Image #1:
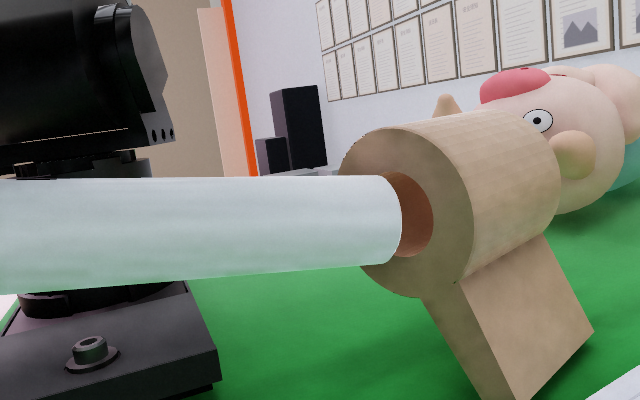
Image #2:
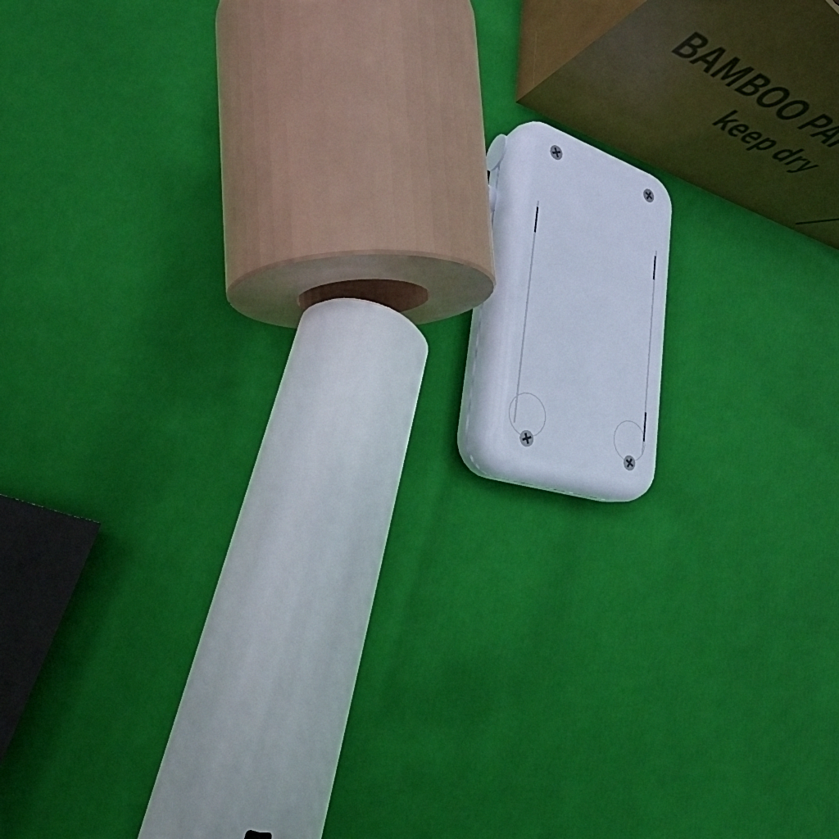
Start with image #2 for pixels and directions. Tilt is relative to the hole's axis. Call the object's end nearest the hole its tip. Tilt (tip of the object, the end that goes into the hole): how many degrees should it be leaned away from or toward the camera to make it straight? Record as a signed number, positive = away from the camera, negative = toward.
-17°

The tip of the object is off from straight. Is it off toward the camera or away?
away

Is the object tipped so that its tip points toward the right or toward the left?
Its tip points toward the right.

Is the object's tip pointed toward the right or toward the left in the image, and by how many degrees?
Toward the right, 16°
